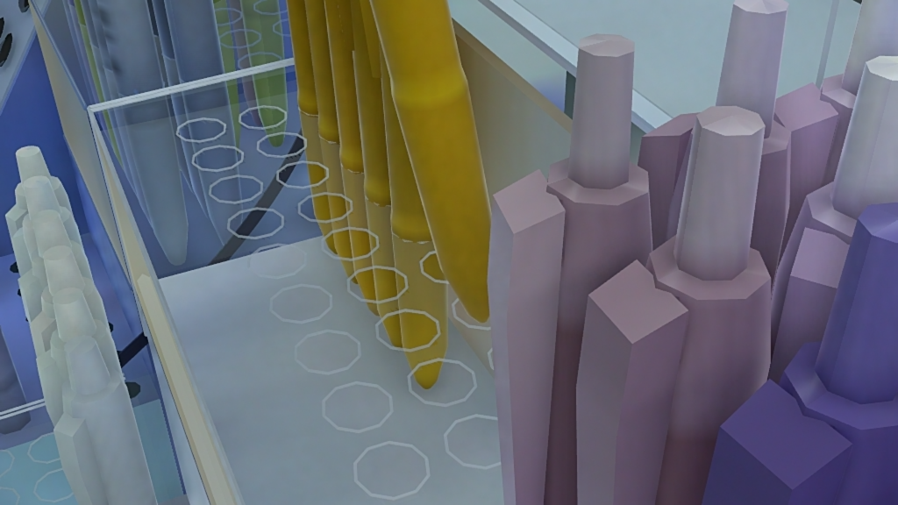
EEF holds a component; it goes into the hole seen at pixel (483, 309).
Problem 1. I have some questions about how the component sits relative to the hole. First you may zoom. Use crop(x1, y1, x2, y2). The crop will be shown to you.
crop(360, 180, 610, 430)
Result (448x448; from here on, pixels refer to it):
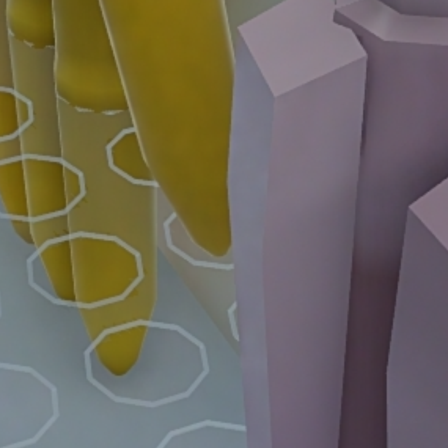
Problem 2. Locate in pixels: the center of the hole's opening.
[221, 232]
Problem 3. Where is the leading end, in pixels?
[219, 250]
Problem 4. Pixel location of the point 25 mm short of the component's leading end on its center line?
[174, 61]
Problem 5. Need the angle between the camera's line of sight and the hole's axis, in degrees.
51 degrees
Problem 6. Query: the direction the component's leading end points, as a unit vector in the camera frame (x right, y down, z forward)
[0.20, 0.79, 0.57]
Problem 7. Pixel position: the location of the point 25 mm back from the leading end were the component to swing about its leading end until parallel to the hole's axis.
[218, 57]
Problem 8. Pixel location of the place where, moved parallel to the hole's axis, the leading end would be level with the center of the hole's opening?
[219, 269]
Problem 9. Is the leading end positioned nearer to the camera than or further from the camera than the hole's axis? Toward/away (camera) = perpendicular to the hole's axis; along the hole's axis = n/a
Nearer
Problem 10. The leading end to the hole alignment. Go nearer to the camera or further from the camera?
Further
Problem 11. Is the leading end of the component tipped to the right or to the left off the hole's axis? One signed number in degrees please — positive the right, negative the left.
10
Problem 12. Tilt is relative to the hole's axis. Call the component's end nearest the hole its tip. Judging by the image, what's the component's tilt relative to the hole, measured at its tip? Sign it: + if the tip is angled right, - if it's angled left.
10°
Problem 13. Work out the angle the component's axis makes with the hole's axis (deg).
10 degrees
